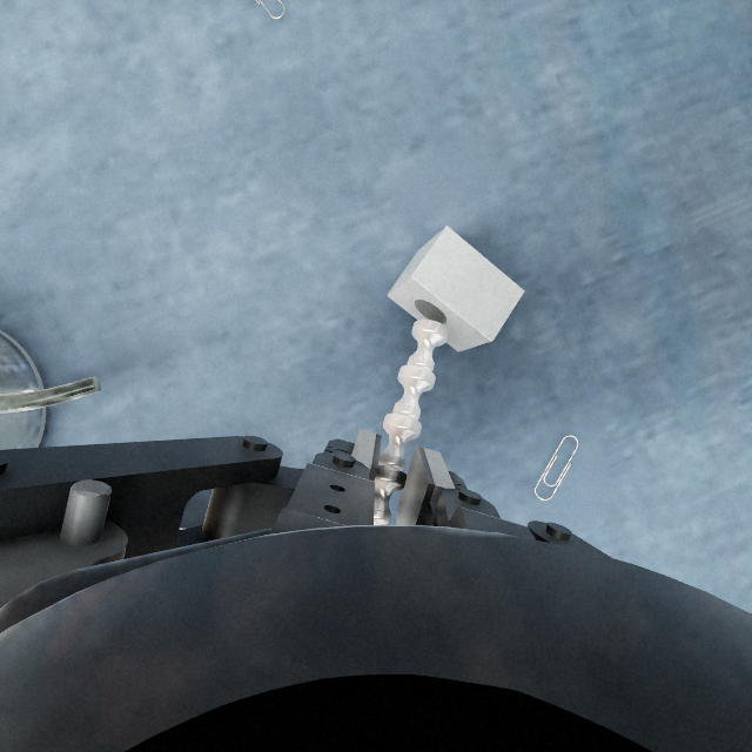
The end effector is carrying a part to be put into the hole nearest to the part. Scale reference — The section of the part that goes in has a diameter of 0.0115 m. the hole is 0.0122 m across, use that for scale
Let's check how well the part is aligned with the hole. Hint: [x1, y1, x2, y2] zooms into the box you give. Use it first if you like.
[290, 250, 510, 470]
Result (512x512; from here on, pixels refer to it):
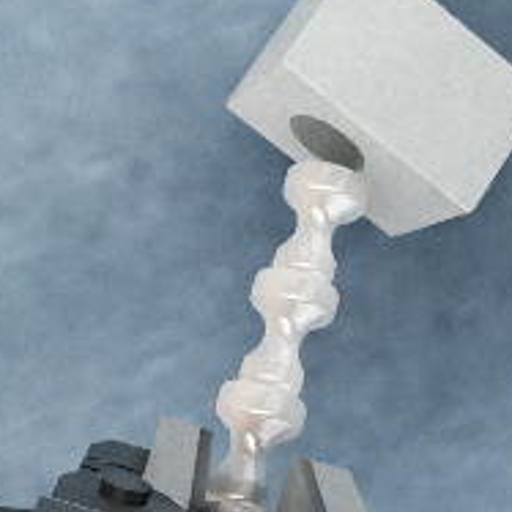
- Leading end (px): (330, 177)
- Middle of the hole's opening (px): (326, 143)
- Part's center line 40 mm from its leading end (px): (250, 451)
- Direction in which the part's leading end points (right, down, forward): [0.29, -0.91, 0.29]
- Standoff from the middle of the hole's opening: 3.4 mm
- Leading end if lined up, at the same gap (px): (313, 162)
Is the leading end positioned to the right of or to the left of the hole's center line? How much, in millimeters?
Right, 3.0 mm
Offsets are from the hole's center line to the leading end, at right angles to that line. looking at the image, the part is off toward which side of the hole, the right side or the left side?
the right side
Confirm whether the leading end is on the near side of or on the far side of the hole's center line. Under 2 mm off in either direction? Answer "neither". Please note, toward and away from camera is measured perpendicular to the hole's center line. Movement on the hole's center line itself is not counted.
neither
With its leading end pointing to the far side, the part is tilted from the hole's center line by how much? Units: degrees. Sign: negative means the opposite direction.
3
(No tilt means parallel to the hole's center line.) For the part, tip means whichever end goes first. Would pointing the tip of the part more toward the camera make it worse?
No
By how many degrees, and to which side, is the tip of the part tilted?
16° to the left
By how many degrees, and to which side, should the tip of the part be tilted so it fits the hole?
16° to the right
